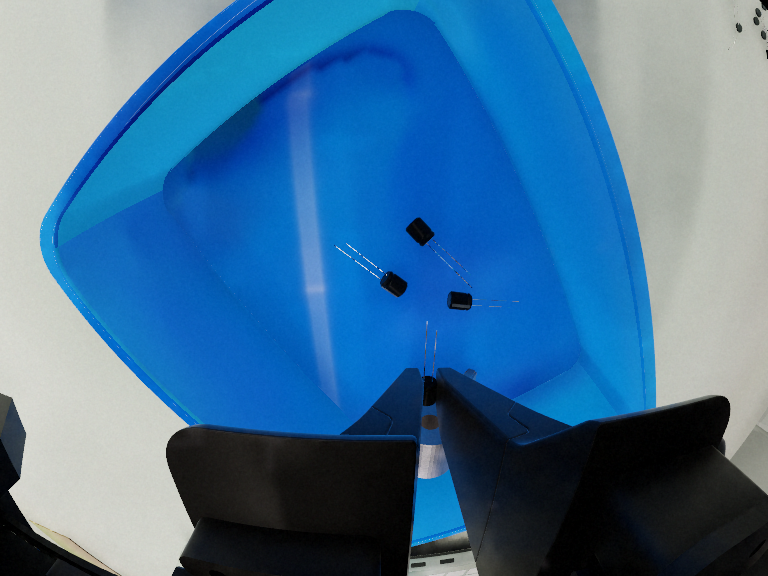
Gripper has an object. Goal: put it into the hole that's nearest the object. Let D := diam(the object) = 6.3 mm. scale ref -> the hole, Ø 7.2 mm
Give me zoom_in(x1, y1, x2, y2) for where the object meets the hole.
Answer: zoom_in(330, 310, 510, 490)
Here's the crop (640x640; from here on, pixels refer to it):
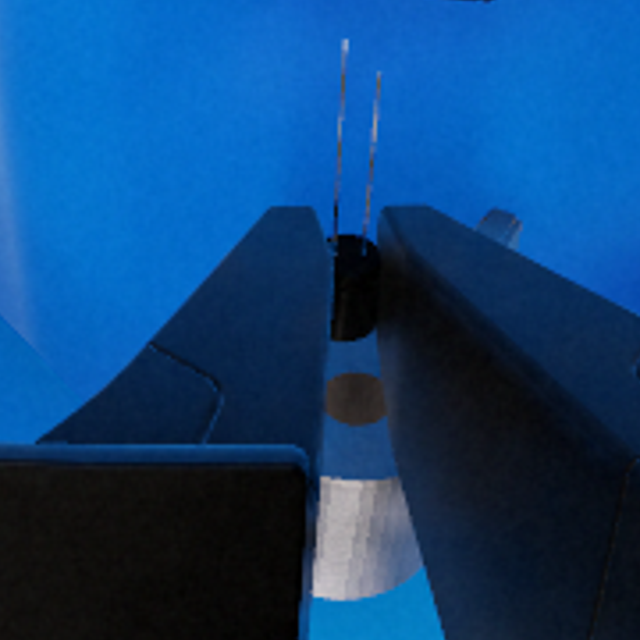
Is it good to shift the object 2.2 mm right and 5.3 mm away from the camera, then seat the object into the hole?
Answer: Yes. It's already straight, so go ahead.
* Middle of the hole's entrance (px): (356, 398)
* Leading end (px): (341, 320)
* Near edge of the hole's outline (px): (353, 426)
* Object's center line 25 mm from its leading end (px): (365, 86)
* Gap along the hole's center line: 16.0 mm
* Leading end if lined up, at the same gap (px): (371, 282)
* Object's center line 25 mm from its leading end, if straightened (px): (364, 86)
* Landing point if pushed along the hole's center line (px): (328, 436)
